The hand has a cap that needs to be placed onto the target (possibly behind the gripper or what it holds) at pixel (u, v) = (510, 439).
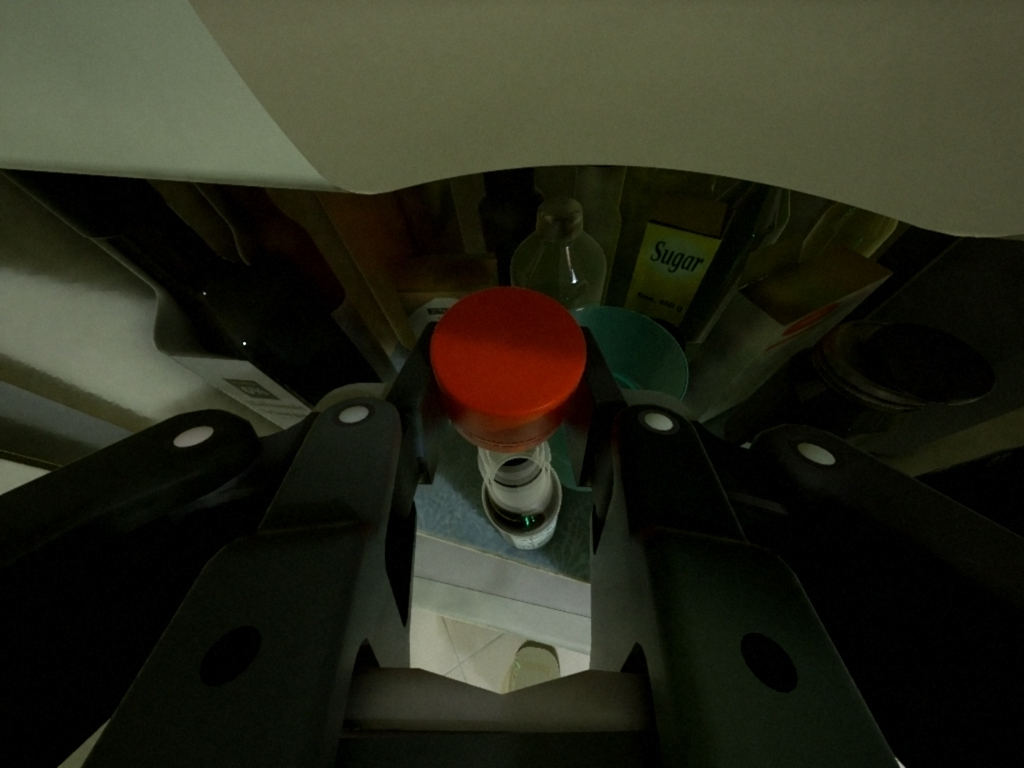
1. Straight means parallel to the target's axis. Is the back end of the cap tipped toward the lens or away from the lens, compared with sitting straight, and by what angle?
Toward the lens, 5°

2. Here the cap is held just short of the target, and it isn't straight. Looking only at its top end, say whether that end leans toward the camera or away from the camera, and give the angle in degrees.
Toward the camera, 5°

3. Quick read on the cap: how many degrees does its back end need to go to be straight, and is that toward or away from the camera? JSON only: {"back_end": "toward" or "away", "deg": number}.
{"back_end": "away", "deg": 5}

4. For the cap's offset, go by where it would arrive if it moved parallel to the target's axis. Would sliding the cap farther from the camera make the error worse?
No

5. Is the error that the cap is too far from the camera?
No

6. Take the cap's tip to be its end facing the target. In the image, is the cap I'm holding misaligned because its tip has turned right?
No

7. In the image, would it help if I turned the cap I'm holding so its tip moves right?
Yes

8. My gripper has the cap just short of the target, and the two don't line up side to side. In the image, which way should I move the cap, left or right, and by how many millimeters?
Left, 1.5 mm

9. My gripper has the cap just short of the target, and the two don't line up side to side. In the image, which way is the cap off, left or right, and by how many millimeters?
Right, 1.5 mm
